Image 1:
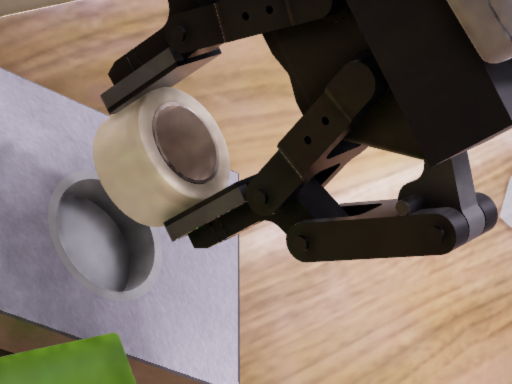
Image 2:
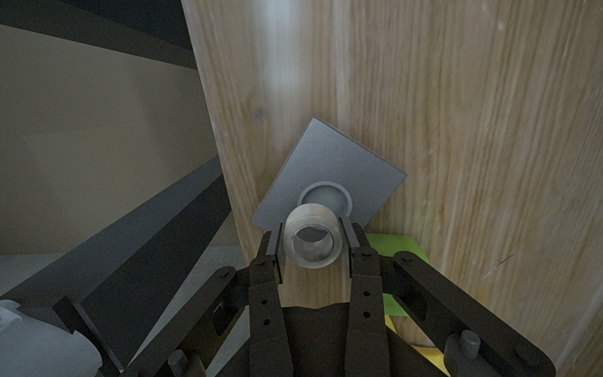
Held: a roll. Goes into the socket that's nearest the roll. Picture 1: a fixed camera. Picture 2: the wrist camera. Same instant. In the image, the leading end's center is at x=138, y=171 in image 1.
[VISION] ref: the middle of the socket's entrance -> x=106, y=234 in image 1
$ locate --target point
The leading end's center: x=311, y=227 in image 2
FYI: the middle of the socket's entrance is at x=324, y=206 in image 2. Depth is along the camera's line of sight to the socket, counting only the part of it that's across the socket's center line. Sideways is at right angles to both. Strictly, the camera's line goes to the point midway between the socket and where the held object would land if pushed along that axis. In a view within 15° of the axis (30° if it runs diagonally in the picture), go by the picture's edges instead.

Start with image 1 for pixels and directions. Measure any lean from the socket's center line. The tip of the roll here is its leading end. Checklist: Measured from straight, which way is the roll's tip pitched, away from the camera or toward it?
The tip is pitched 4° toward the camera.
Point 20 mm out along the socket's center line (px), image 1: x=143, y=211
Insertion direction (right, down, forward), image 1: [-0.66, 0.39, 0.64]
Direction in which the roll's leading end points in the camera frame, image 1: [-0.71, 0.40, 0.58]
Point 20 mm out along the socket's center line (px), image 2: x=326, y=218
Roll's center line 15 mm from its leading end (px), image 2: x=312, y=237
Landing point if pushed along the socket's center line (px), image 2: x=311, y=209
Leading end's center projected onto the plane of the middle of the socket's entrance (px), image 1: x=87, y=205
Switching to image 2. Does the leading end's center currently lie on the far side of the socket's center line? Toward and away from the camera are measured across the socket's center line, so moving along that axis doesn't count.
Yes
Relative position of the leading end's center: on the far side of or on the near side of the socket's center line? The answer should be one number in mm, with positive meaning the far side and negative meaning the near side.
1.7
